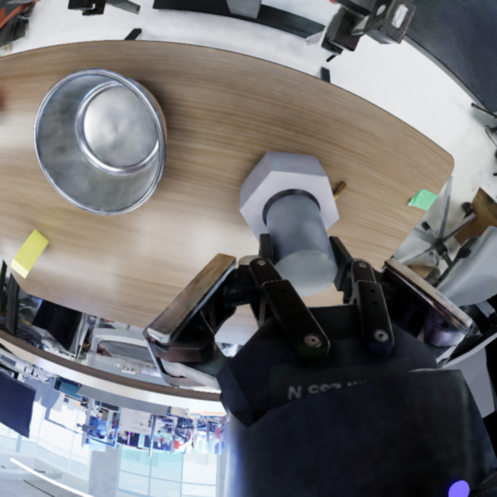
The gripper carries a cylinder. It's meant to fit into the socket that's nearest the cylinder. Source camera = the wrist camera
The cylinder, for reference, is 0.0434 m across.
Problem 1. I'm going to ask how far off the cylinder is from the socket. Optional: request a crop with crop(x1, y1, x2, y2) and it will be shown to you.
crop(220, 170, 370, 320)
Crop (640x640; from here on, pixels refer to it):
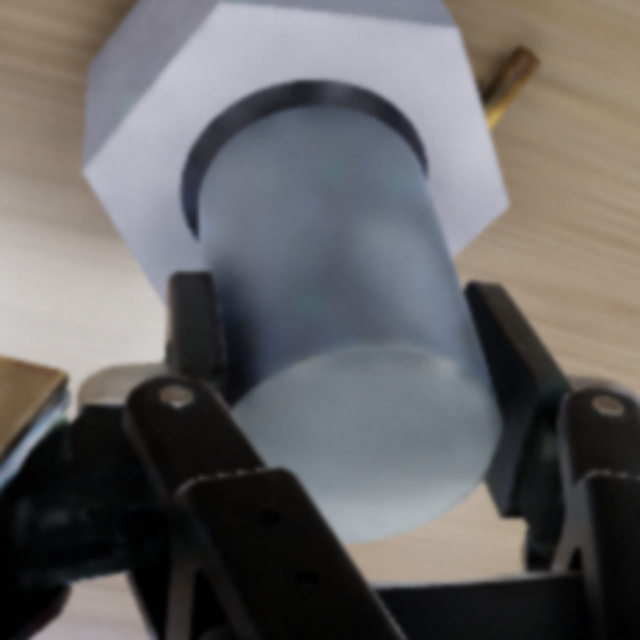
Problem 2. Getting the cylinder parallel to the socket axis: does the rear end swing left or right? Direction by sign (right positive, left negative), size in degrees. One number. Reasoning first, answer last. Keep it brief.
Leading end at [312, 204]
50 mm back along its center line: [347, 397]
If it were straight, that would be at [355, 401]
The difference has a component of 6.9 px left
At about 6.49 px/mm, that's 6.9 / 6.49 = 1.1 mm
Its rear end leans asin(1.1 / 50) = 1° that way, so its leading end points right
Answer: +1
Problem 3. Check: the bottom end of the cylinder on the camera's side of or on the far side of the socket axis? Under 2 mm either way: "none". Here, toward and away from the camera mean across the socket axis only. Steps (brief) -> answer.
Leading end at [312, 204], socket at [305, 189]
Gap along the axis ≈ 1.8 mm
Pushed straight in, it lands at [311, 198]
Its miss has a component of 11.0 px away from the camera
Scale that way ≈ 4.22 px/mm
Offset = 11.0 / 4.22 = 2.6 mm
Answer: far side
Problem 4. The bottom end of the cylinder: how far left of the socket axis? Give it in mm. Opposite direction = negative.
-0.6
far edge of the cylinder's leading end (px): [331, 289]
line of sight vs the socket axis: 37°
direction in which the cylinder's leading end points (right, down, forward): [0.03, -0.68, 0.73]
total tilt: 2°
